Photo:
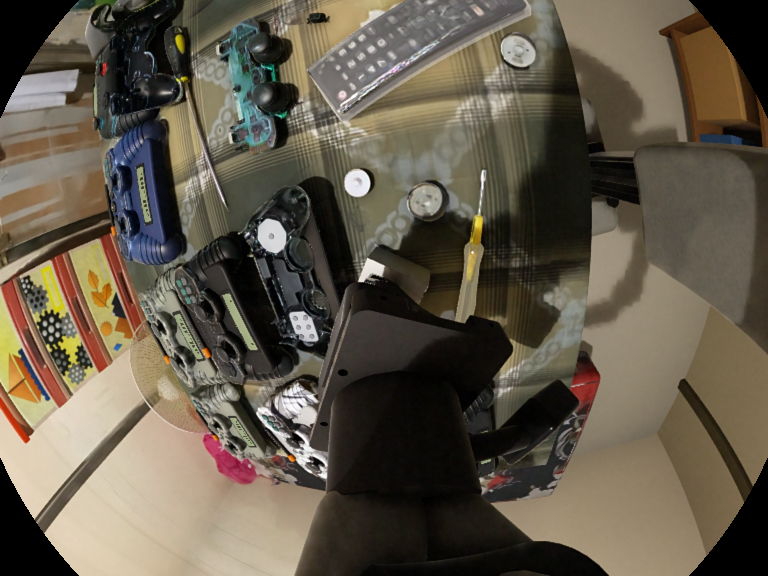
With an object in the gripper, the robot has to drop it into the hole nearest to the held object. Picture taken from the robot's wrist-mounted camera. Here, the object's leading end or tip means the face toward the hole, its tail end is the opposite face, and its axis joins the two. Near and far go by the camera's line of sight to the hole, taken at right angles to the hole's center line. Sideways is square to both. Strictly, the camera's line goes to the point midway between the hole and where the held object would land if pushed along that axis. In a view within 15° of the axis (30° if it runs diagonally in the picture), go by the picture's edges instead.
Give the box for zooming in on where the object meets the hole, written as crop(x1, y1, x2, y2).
crop(320, 240, 420, 340)
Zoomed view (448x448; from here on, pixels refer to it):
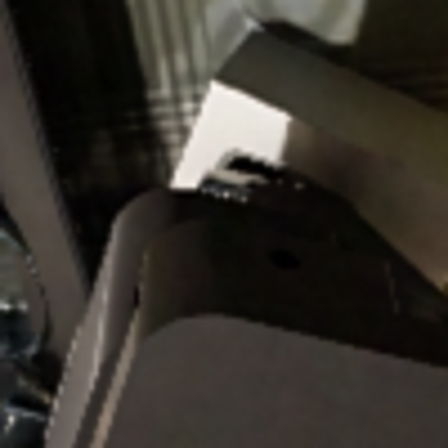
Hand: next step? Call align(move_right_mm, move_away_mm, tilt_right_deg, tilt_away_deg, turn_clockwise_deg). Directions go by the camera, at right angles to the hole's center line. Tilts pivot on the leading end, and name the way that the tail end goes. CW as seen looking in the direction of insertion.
align(3.6, -0.4, 0, 0, 14)
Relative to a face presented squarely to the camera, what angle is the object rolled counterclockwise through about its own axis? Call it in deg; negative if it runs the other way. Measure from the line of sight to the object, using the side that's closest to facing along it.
19
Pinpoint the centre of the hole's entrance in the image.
(277, 213)
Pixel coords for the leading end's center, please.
(255, 206)
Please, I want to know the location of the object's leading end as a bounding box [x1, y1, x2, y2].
[197, 166, 314, 243]
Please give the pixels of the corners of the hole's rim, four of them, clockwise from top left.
(231, 147), (356, 204), (321, 277), (200, 222)
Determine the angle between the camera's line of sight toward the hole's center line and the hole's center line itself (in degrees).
26
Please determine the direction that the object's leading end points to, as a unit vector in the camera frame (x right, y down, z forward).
[0.20, -0.40, 0.89]
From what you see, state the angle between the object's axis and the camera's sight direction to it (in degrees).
27
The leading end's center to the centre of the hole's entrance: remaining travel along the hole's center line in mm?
0.4 mm
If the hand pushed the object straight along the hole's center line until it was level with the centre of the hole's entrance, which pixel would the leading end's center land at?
(256, 205)
